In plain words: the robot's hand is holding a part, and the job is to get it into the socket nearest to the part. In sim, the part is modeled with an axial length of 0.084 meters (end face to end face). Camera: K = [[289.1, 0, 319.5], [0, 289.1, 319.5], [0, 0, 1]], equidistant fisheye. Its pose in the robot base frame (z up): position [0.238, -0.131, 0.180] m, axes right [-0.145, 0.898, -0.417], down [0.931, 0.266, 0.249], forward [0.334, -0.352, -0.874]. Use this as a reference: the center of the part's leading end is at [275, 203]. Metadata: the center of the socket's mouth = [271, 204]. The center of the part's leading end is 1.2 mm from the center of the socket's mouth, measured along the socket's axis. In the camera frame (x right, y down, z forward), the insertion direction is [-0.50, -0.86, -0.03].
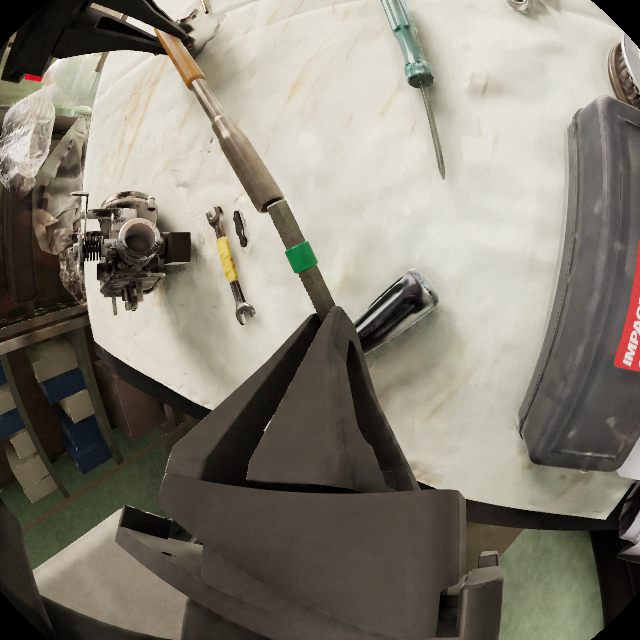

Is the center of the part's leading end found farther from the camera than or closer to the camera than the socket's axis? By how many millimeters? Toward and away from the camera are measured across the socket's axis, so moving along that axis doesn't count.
closer, 2.0 mm
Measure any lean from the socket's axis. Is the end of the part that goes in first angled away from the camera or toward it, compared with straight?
toward
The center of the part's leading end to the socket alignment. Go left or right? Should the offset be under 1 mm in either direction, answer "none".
left
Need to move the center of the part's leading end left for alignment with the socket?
yes
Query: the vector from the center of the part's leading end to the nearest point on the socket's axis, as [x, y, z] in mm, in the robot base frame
[1.5, -1.7, -1.2]
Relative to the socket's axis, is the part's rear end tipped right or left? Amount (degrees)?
left, 5°
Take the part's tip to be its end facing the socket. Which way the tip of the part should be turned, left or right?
It should be turned to the left.
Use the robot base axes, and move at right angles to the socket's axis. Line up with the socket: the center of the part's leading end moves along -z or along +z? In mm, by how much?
-z, 1.2 mm
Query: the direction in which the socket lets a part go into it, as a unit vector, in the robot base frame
[-0.74, -0.67, 0.02]
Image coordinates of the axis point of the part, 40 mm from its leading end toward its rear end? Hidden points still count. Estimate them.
[319, 294]
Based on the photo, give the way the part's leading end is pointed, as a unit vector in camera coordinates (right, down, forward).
[-0.42, -0.87, -0.27]
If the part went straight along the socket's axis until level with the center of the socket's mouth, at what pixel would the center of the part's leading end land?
[274, 201]
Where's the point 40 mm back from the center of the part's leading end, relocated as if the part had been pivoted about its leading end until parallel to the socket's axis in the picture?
[328, 291]
